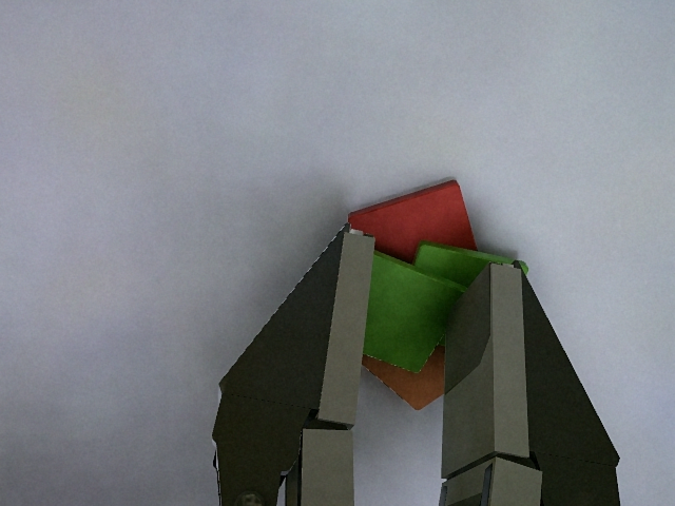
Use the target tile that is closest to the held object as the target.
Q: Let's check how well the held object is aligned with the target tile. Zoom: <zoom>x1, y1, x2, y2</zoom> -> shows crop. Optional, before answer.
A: <zoom>160, 70, 570, 480</zoom>
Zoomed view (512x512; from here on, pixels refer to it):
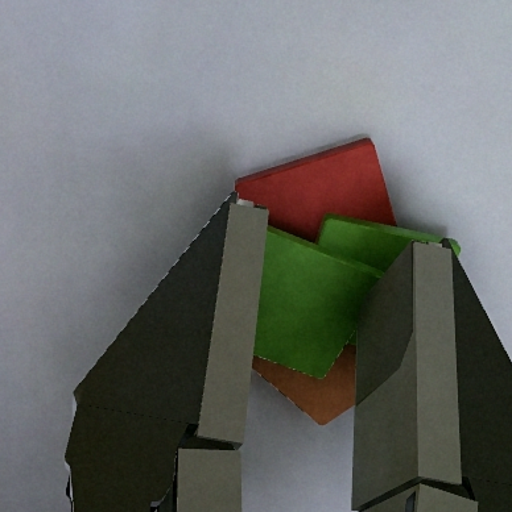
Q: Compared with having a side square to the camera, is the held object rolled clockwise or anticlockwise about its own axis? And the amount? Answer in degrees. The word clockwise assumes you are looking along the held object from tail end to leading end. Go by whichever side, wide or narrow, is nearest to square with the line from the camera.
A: Clockwise, 31.8°
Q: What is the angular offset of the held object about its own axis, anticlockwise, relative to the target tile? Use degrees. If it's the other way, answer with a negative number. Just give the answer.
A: -10.9
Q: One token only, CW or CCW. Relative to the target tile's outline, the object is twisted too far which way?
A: CW
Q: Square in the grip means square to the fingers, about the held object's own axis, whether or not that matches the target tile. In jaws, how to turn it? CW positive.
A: -11.4°
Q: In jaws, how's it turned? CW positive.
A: +11.4°
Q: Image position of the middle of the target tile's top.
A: [372, 291]
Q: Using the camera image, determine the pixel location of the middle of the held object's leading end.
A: [292, 300]
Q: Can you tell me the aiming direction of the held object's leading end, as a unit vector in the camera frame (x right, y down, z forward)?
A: [0.02, -0.48, 0.88]
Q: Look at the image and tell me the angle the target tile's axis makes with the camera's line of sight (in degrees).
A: 34.8°
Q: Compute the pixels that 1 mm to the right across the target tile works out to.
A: 5.4
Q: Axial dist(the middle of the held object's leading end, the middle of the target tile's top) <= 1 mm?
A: Yes
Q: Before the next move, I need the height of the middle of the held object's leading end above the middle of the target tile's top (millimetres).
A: 0.3 mm
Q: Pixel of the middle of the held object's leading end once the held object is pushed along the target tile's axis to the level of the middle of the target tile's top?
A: [292, 299]
